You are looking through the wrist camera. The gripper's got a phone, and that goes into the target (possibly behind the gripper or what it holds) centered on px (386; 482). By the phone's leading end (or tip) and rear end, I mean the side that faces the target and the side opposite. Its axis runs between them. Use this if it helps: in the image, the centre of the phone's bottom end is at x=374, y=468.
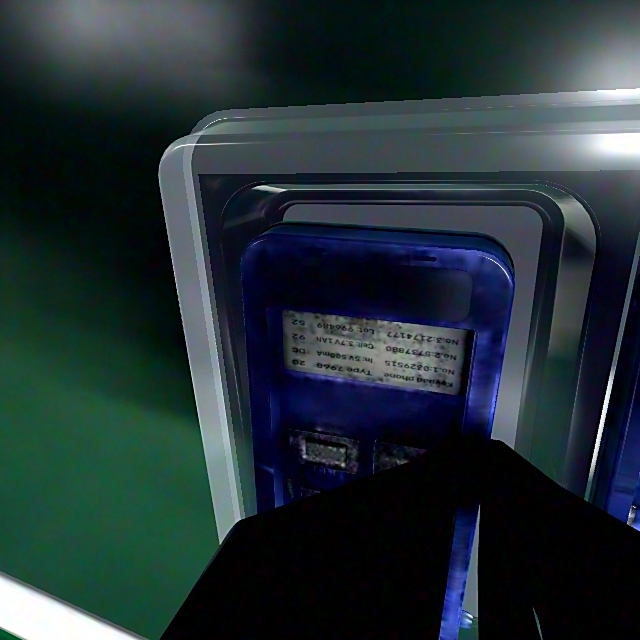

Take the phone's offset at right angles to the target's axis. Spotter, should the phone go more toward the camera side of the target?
No

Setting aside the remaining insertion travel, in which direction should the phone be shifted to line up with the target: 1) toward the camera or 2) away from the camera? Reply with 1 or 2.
2

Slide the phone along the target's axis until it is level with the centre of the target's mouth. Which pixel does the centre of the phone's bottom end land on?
x=377, y=460

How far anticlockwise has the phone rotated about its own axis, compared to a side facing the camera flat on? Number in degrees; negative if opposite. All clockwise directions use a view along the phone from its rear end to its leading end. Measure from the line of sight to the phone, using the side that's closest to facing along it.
+10

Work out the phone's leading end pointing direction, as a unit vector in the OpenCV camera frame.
[0.28, -0.38, 0.88]

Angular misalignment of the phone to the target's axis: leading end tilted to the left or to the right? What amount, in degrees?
1 degree left

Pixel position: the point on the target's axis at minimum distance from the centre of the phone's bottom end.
x=384, y=490

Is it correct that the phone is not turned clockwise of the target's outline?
No

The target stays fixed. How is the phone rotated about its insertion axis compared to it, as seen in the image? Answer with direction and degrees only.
clockwise 3 degrees

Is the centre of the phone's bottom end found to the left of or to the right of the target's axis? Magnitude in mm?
4.0 mm left

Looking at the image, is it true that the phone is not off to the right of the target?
Yes

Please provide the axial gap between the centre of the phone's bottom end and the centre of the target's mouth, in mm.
3.3

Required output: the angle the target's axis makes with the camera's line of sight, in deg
42

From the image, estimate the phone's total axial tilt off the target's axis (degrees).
1
